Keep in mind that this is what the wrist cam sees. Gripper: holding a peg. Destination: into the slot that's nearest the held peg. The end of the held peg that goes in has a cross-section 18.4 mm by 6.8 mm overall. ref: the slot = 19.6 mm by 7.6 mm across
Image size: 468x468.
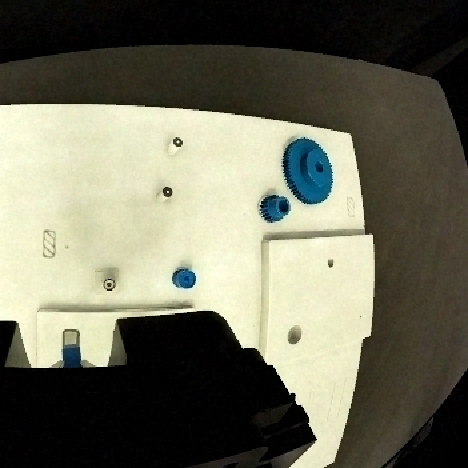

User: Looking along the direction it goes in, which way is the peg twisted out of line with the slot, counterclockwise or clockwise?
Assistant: It's twisted 7.8° counterclockwise out of line.
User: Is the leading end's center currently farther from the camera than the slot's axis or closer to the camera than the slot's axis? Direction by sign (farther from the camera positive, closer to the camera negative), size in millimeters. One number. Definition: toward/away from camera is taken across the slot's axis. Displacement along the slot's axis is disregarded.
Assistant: -4.5
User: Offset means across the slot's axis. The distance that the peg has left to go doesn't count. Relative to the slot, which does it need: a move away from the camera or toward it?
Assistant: away
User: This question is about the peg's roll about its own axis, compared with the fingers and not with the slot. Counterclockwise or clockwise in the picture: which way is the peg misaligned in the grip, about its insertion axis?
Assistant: counterclockwise
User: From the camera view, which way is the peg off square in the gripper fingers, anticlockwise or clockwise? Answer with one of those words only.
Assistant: anticlockwise
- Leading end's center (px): (72,358)
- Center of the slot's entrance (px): (71,345)
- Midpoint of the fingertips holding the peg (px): (71,366)
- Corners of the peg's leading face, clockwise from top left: (65,344), (76,343), (80,371), (69,373)
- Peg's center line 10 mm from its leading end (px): (73,365)
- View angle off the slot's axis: 16.1°
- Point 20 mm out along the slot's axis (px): (70,353)
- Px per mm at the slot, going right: 1.4
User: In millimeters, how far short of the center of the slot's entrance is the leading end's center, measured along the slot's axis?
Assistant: Can't tell exactly at this size: roughly 38 to 62 mm. A closer look would settle it.
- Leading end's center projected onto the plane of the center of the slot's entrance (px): (73,339)
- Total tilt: 3.8°
